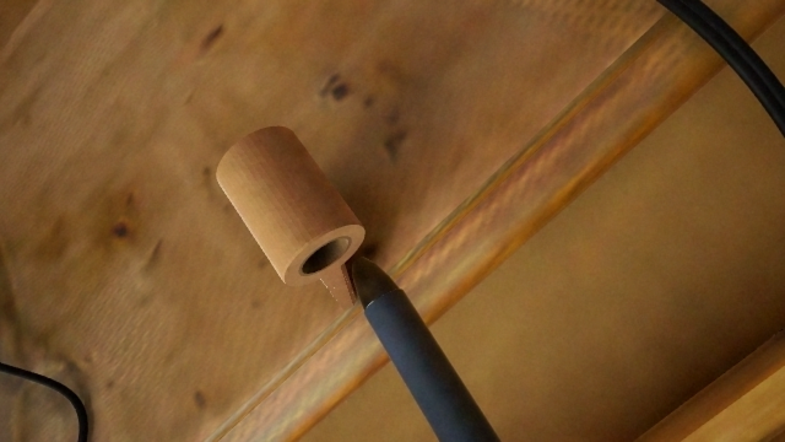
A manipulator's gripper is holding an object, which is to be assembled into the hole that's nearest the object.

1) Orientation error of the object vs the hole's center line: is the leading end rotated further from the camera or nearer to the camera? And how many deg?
Further, 9 deg
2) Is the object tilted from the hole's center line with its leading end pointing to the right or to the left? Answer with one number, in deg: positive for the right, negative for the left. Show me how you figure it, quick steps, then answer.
Leading end at (358, 260)
30 mm back along its center line: (424, 369)
If it were straight, that would be at (435, 368)
The difference has a component of 9.3 px to the left
At about 4.8 px/mm, that's 9.3 / 4.8 = 1.9 mm
Its tail end leans asin(1.9 / 30) = 4° that way, so its leading end points to the right
Answer: 4
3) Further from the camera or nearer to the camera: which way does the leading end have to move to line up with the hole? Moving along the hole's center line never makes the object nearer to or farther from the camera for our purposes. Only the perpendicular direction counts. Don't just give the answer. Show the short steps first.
Leading end at (358, 260), hole at (325, 256)
Gap along the axis ≈ 2.4 mm
Pushed straight in, it lands at (352, 252)
Its miss has a component of 12.6 px further from the camera
Scale that way ≈ 1.63 px/mm
Offset = 12.6 / 1.63 = 7.7 mm
Answer: Nearer
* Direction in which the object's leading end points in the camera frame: [-0.49, -0.71, 0.51]
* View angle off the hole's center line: 68 deg
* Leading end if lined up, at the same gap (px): (331, 264)
